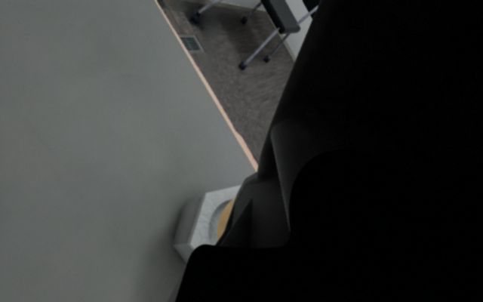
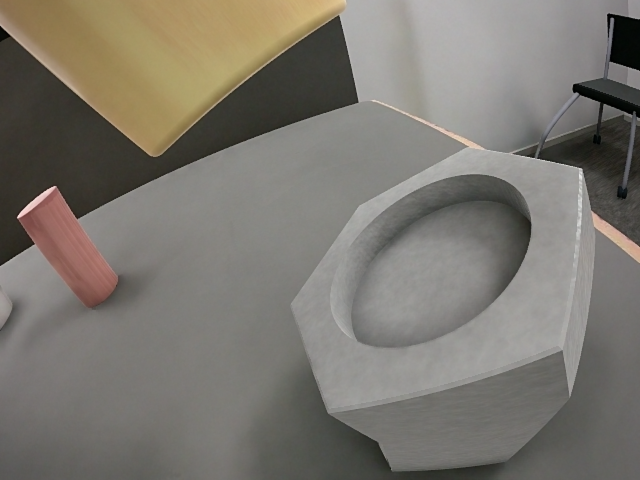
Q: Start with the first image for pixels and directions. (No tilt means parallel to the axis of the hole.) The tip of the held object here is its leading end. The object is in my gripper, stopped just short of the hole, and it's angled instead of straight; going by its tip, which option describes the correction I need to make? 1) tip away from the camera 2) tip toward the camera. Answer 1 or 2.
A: 1
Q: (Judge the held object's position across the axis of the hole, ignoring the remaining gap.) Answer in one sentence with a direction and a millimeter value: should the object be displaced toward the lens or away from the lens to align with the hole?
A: It should be displaced 8.6 mm away from the lens.
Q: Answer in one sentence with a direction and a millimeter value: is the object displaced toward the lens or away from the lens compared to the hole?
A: It is displaced 8.6 mm toward the lens.
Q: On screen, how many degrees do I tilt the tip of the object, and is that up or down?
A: 3°, down
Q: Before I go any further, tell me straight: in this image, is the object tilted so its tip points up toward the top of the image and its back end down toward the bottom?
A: Yes
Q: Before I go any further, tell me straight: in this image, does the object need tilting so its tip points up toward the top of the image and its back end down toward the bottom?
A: No
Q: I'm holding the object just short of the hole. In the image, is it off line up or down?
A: down
